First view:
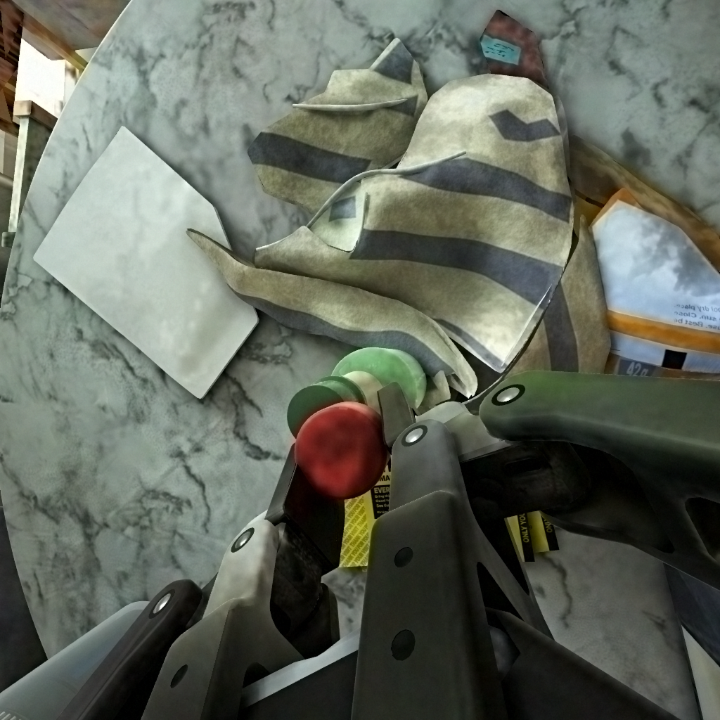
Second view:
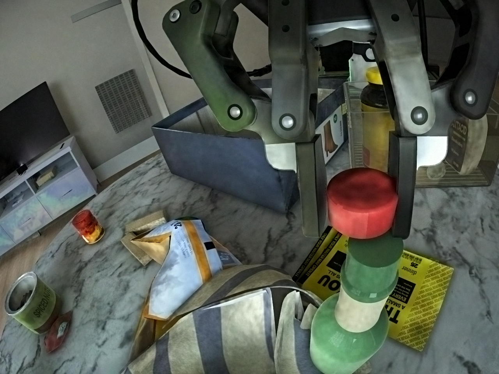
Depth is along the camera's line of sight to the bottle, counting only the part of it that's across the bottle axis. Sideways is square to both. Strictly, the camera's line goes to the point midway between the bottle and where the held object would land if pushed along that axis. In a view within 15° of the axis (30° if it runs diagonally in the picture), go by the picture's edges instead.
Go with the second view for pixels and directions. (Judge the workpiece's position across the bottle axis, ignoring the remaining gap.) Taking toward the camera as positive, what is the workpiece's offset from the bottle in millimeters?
-11.6 mm

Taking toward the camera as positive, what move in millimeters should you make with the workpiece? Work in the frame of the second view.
11.6 mm

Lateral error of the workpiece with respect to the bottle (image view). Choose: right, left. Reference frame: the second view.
Left
